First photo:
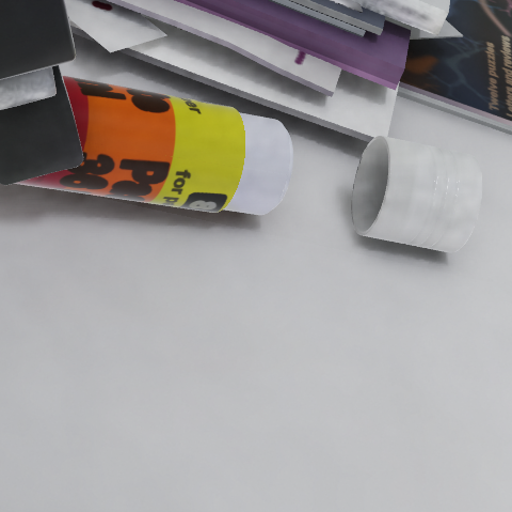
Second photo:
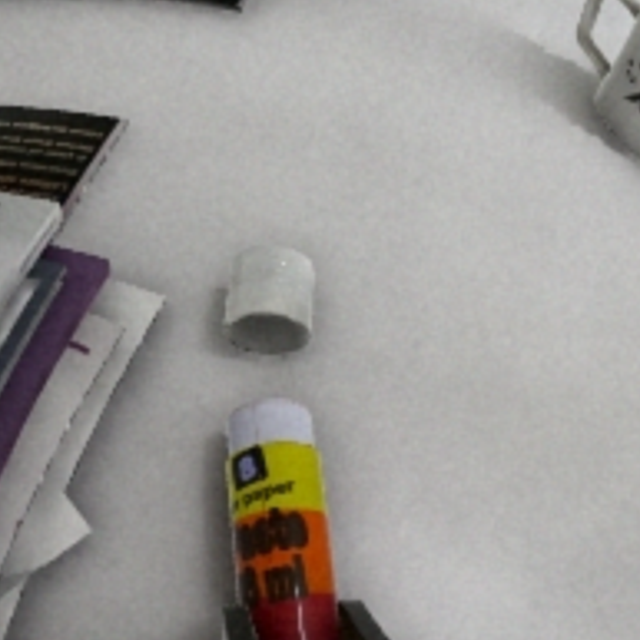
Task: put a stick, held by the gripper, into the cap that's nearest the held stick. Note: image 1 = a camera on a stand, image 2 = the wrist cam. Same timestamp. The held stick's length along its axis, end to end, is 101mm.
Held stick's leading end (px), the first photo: (273, 168)
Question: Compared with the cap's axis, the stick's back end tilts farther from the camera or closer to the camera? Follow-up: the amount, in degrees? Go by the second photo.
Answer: Closer, 3 degrees
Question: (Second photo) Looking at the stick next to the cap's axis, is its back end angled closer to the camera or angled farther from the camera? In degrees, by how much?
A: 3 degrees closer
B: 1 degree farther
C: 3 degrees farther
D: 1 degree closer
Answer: A
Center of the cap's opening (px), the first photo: (370, 185)
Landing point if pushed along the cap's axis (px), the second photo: (273, 334)
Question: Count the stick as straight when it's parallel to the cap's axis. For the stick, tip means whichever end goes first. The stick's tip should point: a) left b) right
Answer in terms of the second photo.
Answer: b
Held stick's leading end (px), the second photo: (267, 413)
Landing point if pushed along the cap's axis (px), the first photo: (371, 187)
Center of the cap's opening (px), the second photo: (267, 334)
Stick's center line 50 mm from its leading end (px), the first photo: (104, 140)
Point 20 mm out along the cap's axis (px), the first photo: (304, 172)
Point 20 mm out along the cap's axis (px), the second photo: (263, 386)
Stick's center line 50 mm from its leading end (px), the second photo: (284, 566)
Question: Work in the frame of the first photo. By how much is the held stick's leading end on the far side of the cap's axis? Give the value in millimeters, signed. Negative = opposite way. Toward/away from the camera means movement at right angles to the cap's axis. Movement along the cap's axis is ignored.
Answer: -1.9
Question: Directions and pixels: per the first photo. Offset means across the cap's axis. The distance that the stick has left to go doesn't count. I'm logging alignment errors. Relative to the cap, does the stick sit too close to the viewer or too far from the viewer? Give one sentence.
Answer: It sits too close to the viewer.
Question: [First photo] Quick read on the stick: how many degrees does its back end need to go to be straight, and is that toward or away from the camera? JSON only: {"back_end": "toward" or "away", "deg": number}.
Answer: {"back_end": "away", "deg": 10}
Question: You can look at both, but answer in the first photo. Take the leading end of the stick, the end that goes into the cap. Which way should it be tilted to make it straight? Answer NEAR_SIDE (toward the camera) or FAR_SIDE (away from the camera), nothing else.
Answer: NEAR_SIDE
